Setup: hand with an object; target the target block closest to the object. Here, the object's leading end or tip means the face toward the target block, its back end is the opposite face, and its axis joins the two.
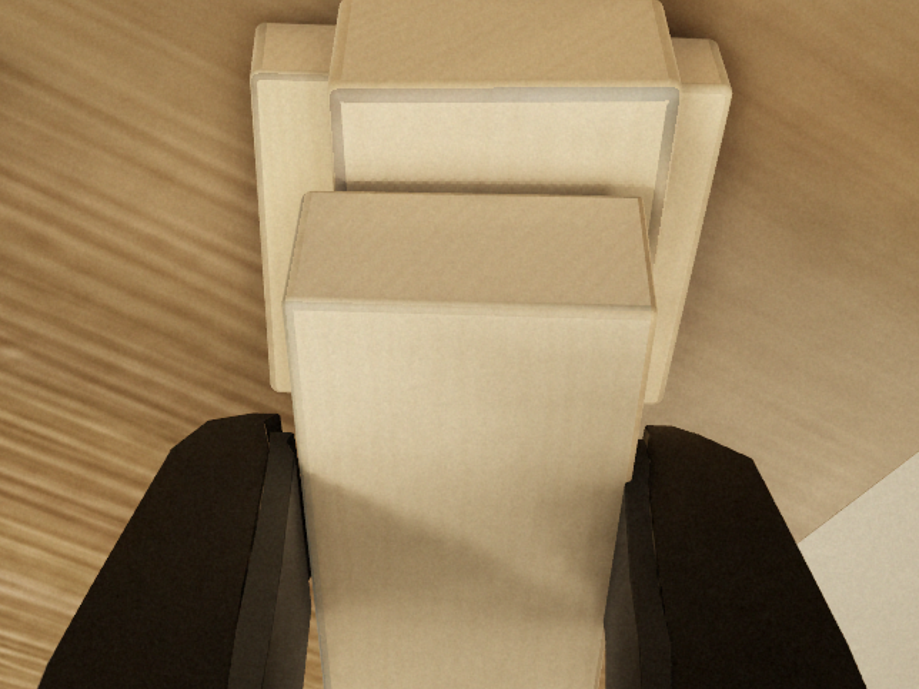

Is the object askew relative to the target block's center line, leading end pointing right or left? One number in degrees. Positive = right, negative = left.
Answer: 1
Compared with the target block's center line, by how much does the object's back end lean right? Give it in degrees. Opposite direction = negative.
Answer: -1
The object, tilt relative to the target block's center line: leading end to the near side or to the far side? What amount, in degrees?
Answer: 1° to the near side
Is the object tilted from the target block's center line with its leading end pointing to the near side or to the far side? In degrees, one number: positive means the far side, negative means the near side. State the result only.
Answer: -1
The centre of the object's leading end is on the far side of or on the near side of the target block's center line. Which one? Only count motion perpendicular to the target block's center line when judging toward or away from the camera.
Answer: far side
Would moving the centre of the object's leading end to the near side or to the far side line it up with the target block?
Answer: near side
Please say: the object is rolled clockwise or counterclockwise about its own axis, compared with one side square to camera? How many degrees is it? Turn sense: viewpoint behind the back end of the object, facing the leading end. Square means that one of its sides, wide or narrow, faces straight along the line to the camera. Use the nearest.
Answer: 0°
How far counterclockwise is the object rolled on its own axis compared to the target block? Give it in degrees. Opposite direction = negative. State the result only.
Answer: 0
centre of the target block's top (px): (494, 359)
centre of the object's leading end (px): (465, 430)
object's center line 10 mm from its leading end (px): (464, 508)
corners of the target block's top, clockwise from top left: (322, 86), (687, 86), (617, 555), (356, 553)
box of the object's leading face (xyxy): [301, 185, 643, 609]
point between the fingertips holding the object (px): (459, 486)
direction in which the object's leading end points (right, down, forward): [0.04, -0.69, 0.72]
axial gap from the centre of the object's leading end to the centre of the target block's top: 1 mm
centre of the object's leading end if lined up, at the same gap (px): (494, 368)
